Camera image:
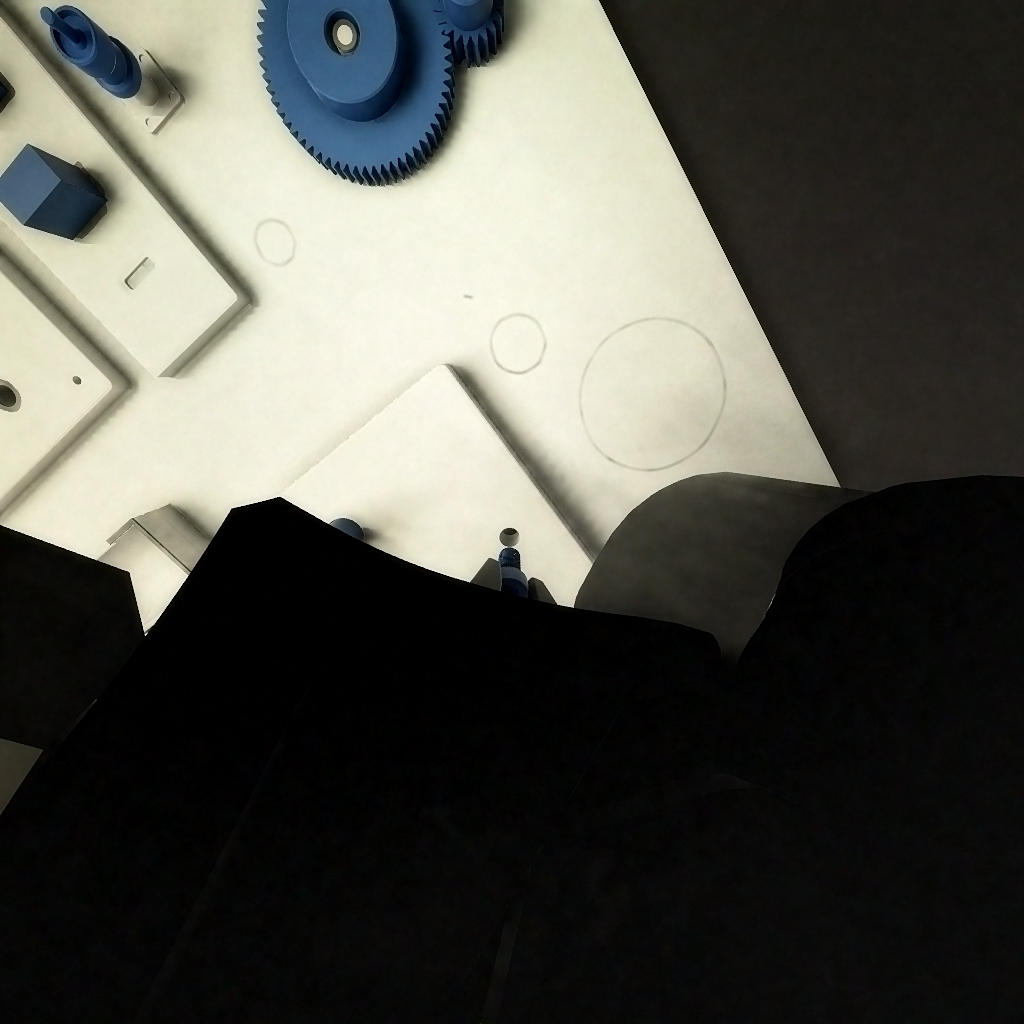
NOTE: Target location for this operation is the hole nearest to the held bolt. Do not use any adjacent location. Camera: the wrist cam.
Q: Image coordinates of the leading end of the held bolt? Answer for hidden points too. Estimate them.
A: (509, 556)
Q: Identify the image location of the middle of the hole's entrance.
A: (509, 537)
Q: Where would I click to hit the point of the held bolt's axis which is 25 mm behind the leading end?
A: (508, 590)
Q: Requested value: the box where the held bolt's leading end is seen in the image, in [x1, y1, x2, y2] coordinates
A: [498, 546, 520, 565]
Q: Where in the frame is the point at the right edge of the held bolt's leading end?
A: (520, 556)
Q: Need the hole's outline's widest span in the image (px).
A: 20 px
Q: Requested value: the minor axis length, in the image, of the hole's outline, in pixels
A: 19 px
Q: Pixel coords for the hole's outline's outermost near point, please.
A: (509, 527)
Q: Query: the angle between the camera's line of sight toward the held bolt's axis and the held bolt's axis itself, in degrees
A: 26 deg
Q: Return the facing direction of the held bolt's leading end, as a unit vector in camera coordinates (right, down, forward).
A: [0.01, -0.34, 0.94]
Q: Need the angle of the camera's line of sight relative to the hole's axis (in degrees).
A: 22 deg
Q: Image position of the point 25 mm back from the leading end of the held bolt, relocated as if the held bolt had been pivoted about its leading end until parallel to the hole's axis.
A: (509, 589)
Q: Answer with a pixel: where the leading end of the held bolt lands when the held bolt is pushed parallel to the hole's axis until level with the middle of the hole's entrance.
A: (509, 530)
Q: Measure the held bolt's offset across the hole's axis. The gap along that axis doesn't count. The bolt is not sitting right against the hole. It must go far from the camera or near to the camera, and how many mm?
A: Far from the camera, by 3.4 mm.
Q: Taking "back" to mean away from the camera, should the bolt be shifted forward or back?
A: back
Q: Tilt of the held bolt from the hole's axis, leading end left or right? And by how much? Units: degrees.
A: 0 deg
